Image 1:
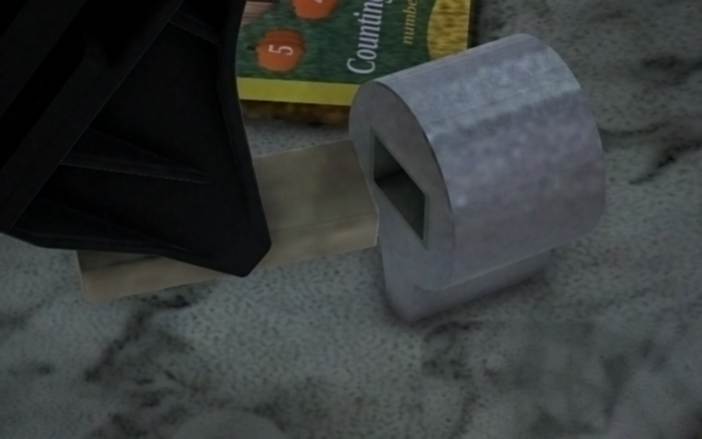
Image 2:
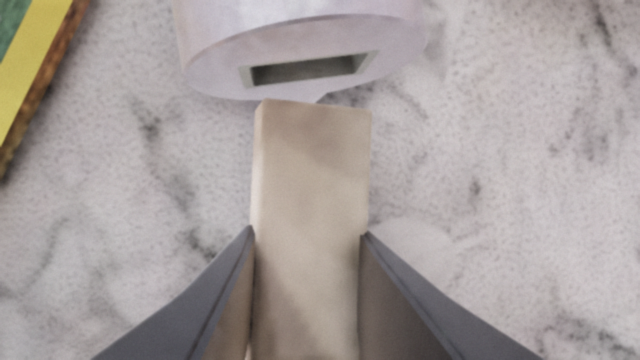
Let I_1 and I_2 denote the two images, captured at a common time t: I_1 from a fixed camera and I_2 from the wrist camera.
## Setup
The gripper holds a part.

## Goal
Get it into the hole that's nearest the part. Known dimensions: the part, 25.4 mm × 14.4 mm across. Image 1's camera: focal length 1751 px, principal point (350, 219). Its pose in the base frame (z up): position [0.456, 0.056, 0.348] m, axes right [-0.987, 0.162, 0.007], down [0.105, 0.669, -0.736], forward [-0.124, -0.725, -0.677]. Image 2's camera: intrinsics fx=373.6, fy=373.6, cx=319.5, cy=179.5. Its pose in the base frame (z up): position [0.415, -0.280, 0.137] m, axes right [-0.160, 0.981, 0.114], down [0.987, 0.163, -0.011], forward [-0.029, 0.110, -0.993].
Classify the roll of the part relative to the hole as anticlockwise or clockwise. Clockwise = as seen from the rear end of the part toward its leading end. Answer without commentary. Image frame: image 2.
Clockwise

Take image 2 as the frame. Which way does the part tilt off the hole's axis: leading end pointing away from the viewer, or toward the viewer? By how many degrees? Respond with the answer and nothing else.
Away, 1 deg

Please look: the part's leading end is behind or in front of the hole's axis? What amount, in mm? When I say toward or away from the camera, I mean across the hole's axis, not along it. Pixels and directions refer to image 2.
In front, 2.0 mm

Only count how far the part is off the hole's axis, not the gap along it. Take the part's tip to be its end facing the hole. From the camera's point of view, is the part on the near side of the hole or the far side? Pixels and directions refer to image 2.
The near side.

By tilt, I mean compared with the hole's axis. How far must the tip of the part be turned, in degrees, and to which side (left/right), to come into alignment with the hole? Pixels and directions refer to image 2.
11 degrees, left

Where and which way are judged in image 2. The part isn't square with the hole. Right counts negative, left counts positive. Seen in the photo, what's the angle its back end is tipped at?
11°

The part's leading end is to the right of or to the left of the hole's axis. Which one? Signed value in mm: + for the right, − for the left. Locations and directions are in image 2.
-0.2

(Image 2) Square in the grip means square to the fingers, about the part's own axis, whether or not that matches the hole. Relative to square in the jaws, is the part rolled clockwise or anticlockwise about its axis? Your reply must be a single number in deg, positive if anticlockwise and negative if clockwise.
-12
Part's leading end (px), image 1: (364, 191)
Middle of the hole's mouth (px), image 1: (398, 187)
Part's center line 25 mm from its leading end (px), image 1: (270, 210)
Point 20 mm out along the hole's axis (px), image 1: (329, 211)
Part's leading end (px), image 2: (312, 108)
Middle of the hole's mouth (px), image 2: (307, 70)
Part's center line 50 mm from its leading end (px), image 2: (302, 319)
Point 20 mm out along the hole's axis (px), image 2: (319, 152)
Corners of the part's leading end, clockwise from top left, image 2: (263, 96), (373, 108), (350, 118), (254, 108)
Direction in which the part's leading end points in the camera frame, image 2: [0.05, -1.00, 0.01]
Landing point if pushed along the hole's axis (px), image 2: (305, 68)
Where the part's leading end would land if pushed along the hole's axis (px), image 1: (397, 180)

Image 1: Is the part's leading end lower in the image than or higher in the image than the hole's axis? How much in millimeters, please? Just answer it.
Higher, 1.7 mm

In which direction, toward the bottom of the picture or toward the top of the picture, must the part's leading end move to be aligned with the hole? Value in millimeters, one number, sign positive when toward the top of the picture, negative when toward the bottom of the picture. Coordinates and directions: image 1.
-1.7
